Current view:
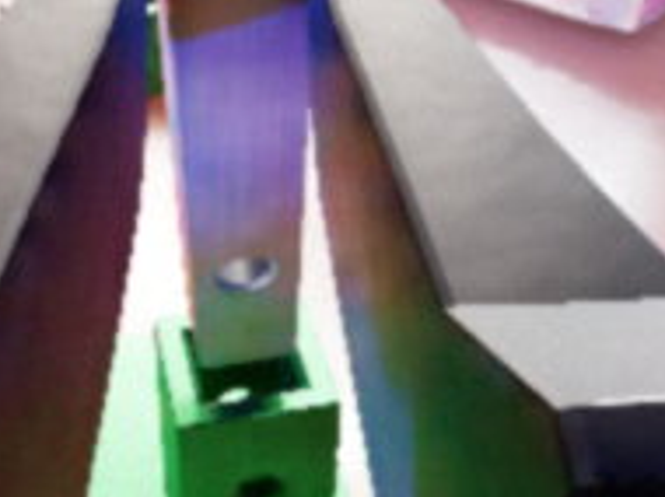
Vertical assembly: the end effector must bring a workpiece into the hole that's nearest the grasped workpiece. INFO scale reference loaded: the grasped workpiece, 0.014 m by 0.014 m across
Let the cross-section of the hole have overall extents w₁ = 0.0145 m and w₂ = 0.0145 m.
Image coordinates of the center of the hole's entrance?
[244, 358]
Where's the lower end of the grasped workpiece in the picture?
[239, 326]
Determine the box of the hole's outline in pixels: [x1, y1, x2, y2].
[183, 316, 307, 403]
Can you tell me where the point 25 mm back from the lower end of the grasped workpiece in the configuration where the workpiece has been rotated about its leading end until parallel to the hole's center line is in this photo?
[238, 191]
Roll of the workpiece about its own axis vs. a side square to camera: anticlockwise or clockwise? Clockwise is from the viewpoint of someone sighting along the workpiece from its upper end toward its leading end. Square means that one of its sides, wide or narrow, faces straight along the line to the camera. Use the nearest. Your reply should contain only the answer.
Anticlockwise
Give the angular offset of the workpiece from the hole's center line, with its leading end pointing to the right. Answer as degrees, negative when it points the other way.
0
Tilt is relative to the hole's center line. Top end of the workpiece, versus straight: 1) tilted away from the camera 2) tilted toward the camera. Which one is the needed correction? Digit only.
1
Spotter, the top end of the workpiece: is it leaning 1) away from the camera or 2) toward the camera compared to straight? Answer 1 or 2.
2
